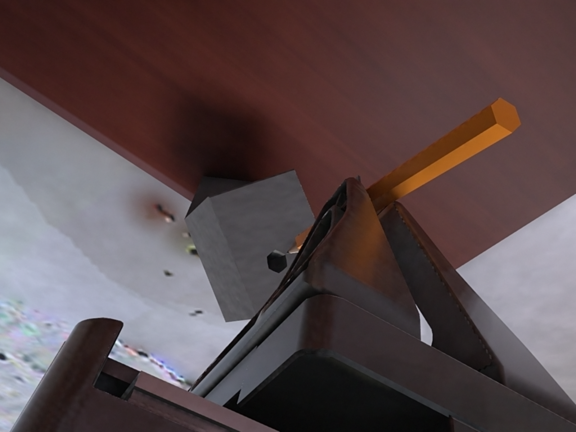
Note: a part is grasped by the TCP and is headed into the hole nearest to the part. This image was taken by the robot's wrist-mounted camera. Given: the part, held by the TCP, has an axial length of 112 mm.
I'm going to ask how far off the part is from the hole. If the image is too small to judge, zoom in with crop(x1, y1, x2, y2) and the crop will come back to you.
crop(220, 210, 320, 310)
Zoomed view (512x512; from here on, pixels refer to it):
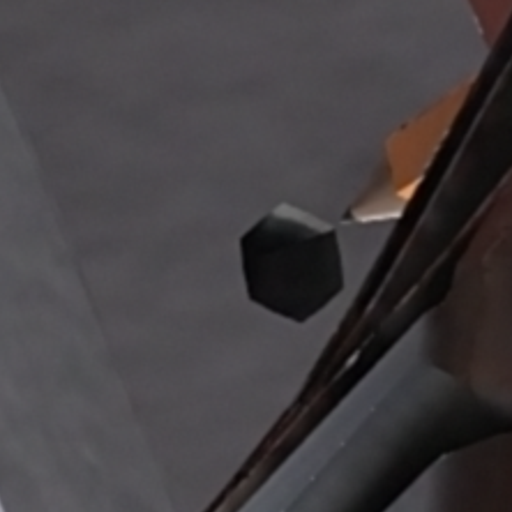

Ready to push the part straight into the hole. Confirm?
Not yet. Swing the part's tail end 5° toward the bottom of the picture, pivoting on its leading end. Shift the part 2 mm toward the bottom of the picture and 2 mm to the far side. Then slide it straight in.

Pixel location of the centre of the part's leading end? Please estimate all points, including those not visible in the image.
(340, 221)

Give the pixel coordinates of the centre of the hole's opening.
(292, 263)

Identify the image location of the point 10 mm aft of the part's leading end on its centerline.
(393, 188)

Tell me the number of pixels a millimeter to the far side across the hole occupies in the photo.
10.9

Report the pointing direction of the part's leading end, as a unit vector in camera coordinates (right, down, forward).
[-0.39, 0.31, 0.87]

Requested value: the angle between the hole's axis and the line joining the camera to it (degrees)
25

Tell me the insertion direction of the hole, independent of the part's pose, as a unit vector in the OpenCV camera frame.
[-0.42, 0.23, 0.88]

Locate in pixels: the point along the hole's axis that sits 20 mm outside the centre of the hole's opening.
(397, 224)

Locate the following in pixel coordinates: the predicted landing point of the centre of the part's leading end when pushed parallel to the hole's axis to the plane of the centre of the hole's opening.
(264, 251)

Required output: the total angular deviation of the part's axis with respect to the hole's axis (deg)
5

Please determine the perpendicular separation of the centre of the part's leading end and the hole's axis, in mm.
3
